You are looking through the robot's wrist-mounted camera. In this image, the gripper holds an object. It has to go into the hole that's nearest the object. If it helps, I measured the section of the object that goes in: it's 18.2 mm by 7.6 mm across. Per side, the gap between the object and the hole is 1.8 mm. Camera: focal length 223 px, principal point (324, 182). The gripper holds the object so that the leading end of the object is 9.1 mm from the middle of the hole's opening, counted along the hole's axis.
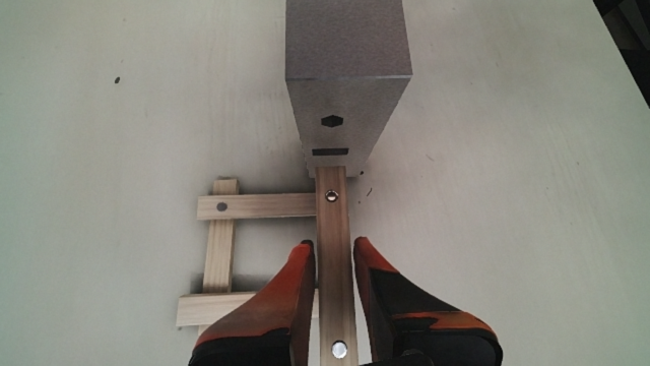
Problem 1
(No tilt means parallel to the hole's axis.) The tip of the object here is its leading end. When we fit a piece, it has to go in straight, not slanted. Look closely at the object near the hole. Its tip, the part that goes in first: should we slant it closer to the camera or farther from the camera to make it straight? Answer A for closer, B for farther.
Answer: A
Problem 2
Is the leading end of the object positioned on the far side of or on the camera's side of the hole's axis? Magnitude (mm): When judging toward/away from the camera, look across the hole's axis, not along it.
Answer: 3.3 mm to the far side
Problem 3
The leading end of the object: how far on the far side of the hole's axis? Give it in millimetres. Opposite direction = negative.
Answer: 3.3
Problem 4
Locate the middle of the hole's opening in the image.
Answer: (330, 152)
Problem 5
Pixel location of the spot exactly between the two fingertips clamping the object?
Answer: (334, 253)
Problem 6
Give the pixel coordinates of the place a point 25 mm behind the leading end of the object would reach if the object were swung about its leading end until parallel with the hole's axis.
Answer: (331, 209)
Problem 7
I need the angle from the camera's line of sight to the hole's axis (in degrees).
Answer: 68
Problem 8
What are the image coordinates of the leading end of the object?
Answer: (330, 168)
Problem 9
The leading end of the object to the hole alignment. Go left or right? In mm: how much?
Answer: 0.5 mm right
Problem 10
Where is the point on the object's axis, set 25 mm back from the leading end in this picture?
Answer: (332, 209)
